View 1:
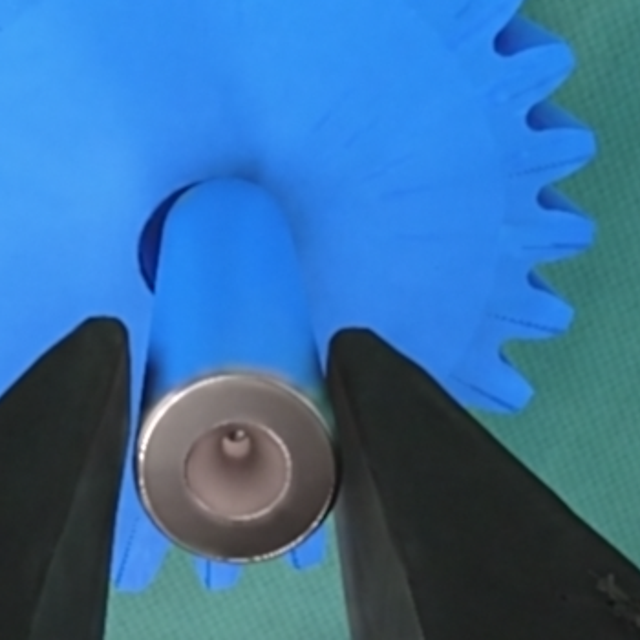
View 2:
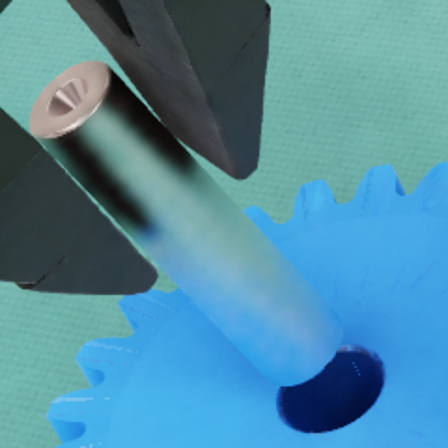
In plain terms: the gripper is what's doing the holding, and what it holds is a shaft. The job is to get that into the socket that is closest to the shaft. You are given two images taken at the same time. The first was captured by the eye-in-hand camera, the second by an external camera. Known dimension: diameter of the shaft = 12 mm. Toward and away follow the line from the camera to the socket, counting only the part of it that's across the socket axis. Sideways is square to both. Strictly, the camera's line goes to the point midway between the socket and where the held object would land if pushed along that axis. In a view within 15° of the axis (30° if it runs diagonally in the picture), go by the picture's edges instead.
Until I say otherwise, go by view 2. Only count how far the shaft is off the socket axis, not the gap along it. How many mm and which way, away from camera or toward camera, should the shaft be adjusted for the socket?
3.2 mm toward the camera.
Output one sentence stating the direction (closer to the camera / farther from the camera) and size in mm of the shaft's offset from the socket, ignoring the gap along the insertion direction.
The shaft is 3.2 mm farther from the camera.
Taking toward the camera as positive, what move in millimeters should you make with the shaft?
3.2 mm
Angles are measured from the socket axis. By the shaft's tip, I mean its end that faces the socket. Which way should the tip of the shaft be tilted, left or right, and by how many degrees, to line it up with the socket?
Left, 13 degrees
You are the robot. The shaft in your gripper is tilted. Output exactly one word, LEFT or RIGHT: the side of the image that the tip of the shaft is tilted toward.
RIGHT
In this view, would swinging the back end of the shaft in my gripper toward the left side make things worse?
Yes
